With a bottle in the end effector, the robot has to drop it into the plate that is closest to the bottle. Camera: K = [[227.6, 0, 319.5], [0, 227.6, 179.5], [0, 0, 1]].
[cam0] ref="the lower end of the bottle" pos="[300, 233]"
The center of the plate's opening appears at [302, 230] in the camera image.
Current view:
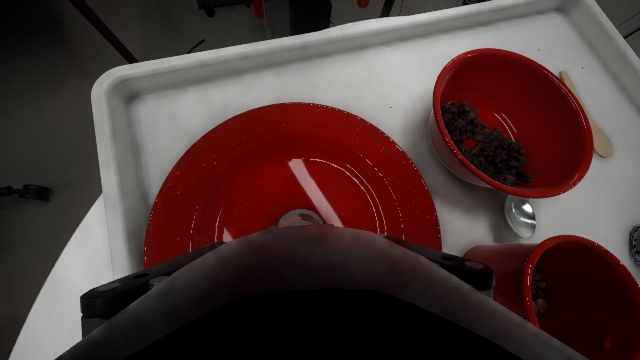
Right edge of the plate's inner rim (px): [400, 231]
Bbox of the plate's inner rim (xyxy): [196, 138, 400, 347]
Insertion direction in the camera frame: [-0.10, 0.27, 0.96]
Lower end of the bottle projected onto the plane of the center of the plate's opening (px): [300, 234]
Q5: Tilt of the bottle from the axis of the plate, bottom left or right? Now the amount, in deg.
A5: Hard to tell from this view: somewhere between 36 degrees left and 33 degrees right. I'd look again from closer, or from another side.
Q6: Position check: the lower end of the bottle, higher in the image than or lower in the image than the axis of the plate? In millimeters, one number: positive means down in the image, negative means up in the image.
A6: 3.5
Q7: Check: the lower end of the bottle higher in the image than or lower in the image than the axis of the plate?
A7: Lower
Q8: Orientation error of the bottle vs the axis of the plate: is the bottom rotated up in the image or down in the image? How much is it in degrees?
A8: Hard to tell from this view: somewhere between 63 degrees up and 6 degrees down. A closer look or another angle would help.
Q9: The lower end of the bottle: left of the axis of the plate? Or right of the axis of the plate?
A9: Left
